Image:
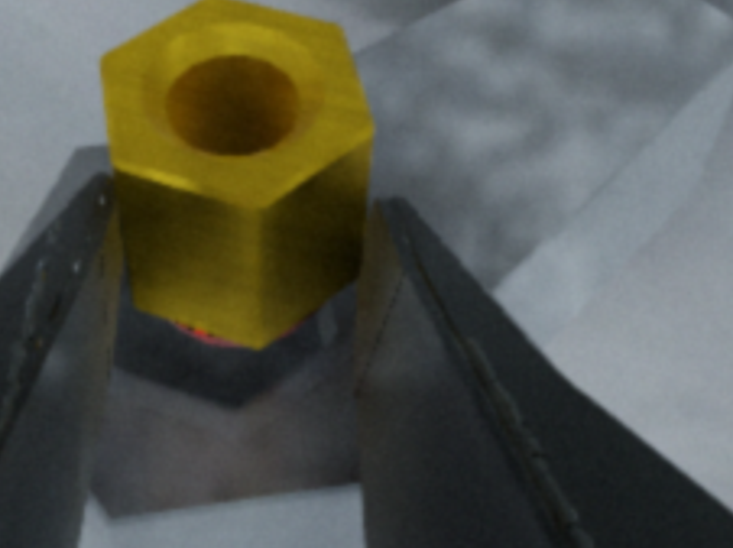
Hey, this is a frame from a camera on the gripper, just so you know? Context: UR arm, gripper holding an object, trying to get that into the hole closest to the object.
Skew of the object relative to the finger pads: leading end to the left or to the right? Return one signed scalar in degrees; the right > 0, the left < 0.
5.0
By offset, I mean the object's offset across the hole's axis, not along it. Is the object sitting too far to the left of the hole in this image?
No
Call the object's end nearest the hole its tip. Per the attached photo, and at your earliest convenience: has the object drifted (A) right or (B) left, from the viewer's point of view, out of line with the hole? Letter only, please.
A
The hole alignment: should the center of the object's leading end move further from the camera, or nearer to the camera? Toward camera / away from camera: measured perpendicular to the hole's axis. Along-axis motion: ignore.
Further
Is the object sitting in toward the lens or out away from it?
in
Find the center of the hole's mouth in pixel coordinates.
(214, 293)
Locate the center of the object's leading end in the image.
(237, 268)
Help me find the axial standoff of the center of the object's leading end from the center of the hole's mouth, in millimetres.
7.3 mm
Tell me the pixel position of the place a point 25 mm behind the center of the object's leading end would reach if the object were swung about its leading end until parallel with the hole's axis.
(237, 100)
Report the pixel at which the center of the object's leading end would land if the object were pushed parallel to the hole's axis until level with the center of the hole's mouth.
(237, 308)
